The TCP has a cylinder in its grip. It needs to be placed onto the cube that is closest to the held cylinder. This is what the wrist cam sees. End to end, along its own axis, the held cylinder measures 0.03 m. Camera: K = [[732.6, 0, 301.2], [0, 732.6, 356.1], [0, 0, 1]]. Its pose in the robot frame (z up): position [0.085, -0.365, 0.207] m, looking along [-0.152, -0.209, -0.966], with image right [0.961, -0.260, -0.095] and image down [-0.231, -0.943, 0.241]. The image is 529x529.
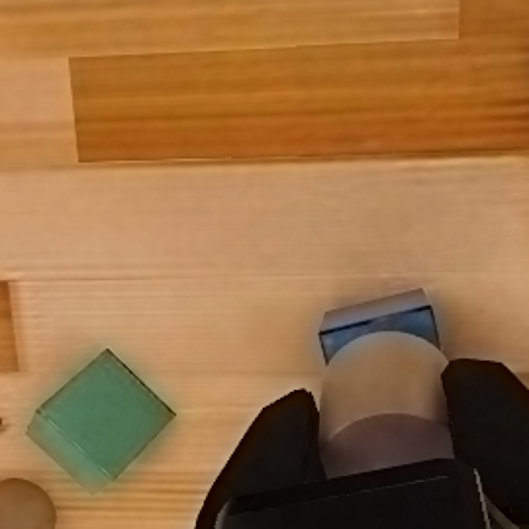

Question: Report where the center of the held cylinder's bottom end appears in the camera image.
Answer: x=387, y=388

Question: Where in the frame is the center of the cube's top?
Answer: x=387, y=376

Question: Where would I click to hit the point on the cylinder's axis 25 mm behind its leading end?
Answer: x=392, y=459

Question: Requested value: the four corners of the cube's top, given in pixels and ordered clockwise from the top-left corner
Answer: x=315, y=332, x=432, y=303, x=459, y=419, x=346, y=444

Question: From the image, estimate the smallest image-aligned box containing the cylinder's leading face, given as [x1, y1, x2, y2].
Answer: [321, 330, 455, 442]

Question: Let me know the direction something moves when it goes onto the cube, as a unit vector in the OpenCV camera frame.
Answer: [0.10, -0.24, 0.97]

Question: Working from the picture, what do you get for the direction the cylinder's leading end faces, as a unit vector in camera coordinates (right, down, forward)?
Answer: [0.07, -0.49, 0.87]

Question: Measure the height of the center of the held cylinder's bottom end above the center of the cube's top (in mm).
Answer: 23.4 mm

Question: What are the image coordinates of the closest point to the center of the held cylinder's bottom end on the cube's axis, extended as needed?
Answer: x=389, y=404

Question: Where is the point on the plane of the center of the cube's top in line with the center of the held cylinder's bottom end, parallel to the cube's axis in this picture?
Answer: x=386, y=362

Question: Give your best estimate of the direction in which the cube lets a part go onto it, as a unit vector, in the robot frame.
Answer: [0.00, 0.00, -1.00]

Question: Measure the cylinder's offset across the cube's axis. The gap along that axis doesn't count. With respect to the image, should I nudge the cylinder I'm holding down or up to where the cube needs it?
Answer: down

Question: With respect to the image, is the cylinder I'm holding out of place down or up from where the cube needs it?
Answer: up

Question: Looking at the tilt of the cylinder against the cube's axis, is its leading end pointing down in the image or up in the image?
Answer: Up

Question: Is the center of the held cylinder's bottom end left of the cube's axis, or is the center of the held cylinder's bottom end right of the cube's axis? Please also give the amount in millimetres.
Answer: Left, 0.5 mm

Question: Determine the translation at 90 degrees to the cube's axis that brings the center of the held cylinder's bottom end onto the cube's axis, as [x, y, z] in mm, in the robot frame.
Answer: [-0.5, -3.6, 0.0]

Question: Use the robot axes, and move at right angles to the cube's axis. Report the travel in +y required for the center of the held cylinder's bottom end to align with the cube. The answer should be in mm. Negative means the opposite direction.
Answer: -3.6

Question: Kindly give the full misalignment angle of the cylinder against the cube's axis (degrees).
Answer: 16°
